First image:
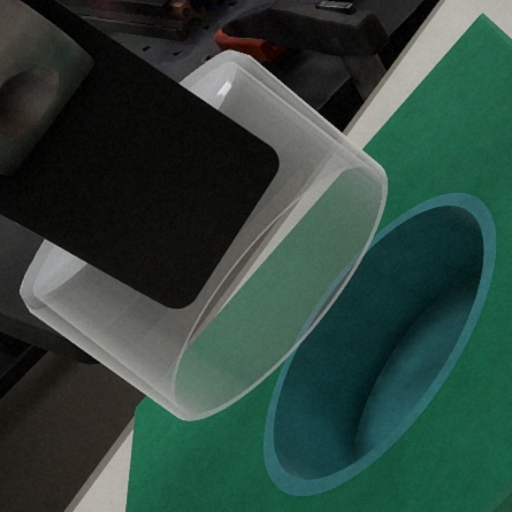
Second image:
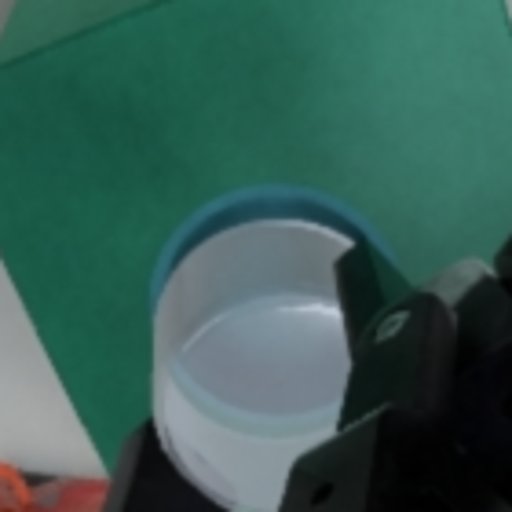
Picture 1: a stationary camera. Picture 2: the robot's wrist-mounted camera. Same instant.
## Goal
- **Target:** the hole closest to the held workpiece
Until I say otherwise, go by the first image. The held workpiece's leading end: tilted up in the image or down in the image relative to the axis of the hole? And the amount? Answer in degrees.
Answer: down, 4°

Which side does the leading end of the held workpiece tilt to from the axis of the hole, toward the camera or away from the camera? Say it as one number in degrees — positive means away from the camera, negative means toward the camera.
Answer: -1

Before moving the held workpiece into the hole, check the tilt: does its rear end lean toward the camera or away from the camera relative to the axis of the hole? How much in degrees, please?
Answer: away, 1°

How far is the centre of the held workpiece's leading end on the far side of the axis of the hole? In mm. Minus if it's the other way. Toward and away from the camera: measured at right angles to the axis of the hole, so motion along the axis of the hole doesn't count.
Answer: 1

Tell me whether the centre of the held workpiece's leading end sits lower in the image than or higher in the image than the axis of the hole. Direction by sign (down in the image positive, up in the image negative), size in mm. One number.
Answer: 1

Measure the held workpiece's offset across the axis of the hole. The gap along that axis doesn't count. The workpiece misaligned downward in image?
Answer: Yes
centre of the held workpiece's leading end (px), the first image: [277, 284]
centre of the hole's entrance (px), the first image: [373, 334]
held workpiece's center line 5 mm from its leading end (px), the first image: [250, 264]
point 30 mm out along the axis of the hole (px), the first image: [208, 228]
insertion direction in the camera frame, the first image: [0.69, 0.54, 0.48]
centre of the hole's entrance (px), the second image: [277, 311]
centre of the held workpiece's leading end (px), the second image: [278, 337]
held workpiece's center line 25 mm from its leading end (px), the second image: [288, 410]
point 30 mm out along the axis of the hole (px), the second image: [277, 381]
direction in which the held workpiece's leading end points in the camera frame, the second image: [-0.04, -0.38, 0.93]
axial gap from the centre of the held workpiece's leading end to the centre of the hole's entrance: 17 mm
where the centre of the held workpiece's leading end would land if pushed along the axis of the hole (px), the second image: [278, 302]
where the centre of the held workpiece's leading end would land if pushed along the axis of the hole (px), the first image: [364, 340]

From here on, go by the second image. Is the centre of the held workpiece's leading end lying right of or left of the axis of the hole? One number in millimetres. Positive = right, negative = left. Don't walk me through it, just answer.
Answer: 0
